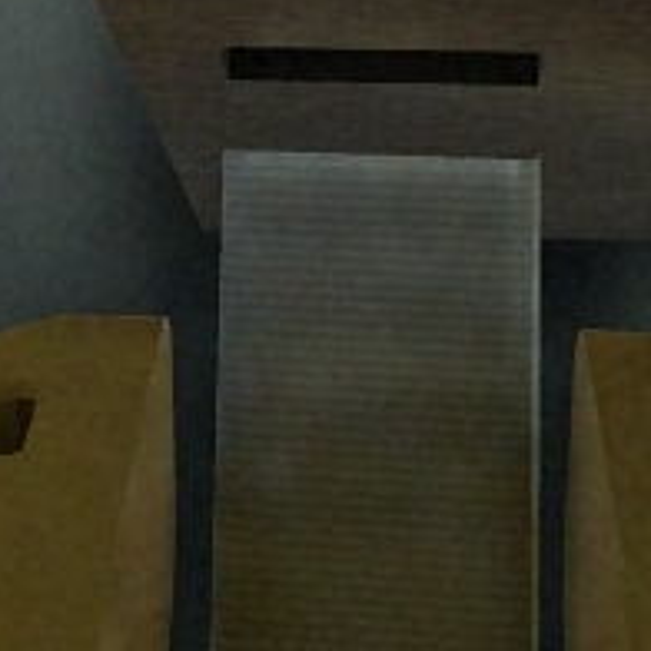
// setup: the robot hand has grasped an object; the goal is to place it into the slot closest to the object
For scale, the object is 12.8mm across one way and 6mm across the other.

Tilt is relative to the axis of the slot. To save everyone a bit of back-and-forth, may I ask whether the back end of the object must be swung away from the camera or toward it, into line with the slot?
Toward

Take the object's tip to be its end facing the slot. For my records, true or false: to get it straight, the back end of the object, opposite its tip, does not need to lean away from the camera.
True

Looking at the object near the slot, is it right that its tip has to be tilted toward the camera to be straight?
No
